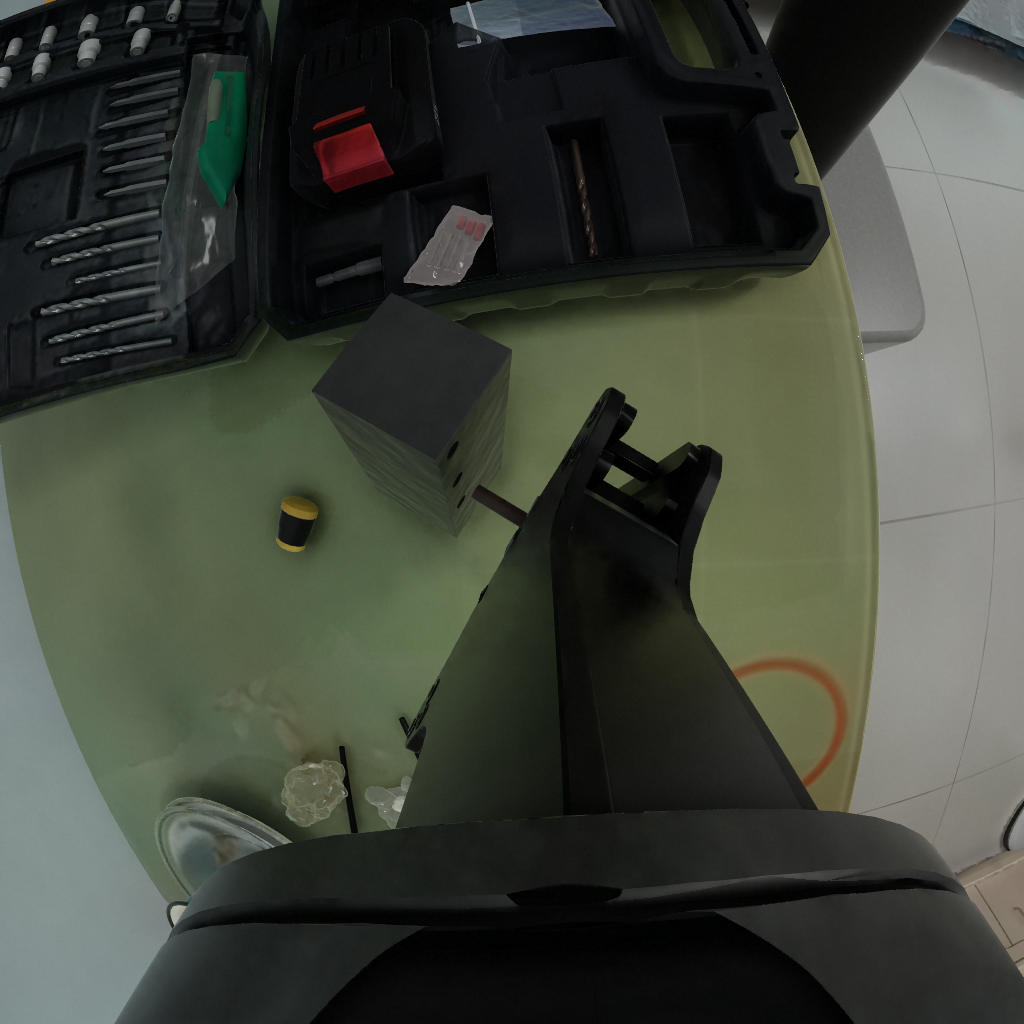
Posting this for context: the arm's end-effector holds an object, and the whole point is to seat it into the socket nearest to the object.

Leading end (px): [475, 491]
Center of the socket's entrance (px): [457, 479]
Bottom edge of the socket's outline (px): [453, 487]
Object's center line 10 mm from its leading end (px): [501, 506]
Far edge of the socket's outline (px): [459, 480]
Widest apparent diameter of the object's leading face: 16 px
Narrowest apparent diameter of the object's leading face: 2 px
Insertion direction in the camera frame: [-0.87, -0.49, 0.08]
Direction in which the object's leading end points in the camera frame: [-0.85, -0.52, 0.06]
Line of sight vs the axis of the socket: 78.1 degrees
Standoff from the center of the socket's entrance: 7.0 mm
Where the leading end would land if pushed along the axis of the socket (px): [457, 480]
